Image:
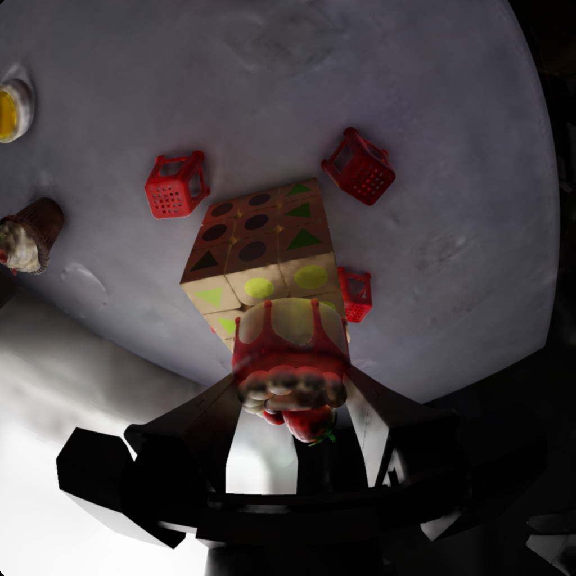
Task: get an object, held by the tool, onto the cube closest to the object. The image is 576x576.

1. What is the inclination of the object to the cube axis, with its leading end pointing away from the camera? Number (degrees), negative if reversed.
0
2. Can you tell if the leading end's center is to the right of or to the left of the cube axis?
right
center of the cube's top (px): [274, 318]
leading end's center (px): [289, 330]
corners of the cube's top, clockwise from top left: [177, 284], [336, 251], [350, 343], [237, 359]
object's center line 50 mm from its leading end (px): [291, 410]
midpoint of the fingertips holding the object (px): [295, 370]
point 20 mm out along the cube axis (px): [274, 346]
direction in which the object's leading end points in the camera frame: [-0.03, -0.73, 0.68]
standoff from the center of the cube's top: 9.3 mm
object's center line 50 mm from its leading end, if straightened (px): [290, 410]
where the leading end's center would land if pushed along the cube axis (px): [288, 318]
